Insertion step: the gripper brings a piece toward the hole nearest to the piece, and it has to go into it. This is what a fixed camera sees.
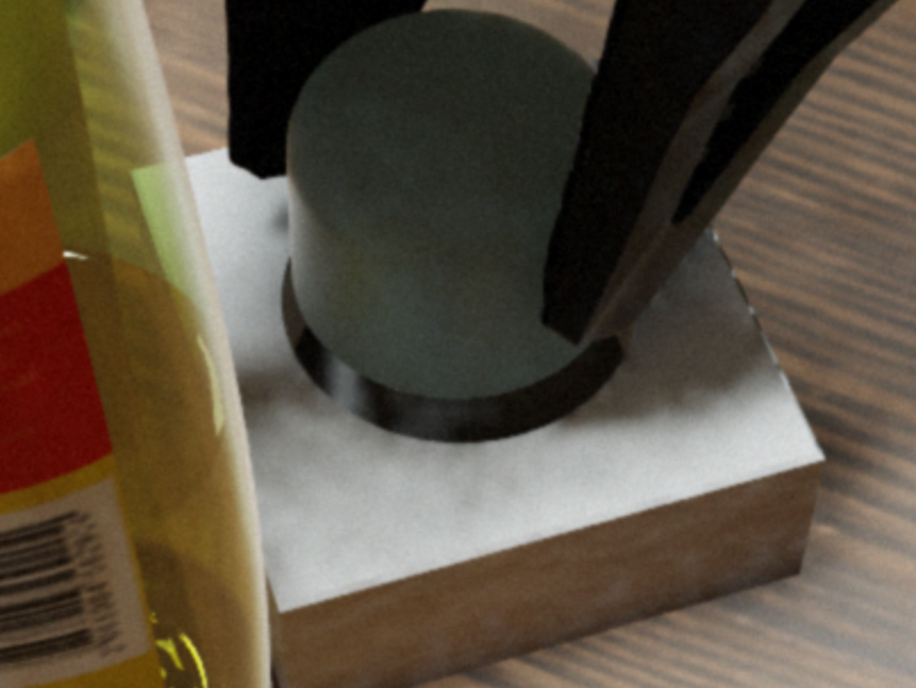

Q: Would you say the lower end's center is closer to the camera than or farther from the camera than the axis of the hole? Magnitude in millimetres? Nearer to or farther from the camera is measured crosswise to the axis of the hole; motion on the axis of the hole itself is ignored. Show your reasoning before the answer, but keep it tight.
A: Lower end at (456, 267), hole at (460, 295)
Gap along the axis ≈ 1.8 mm
Pushed straight in, it lands at (456, 277)
Its miss has a component of 17.6 px farther from the camera
Scale that way ≈ 7.63 px/mm
Offset = 17.6 / 7.63 = 2.3 mm
Answer: Farther, 2.3 mm
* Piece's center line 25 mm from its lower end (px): (456, 105)
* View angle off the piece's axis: 39 degrees
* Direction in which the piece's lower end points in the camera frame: [-0.05, 0.56, 0.82]
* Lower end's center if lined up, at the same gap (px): (460, 285)
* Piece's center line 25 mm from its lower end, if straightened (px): (456, 108)
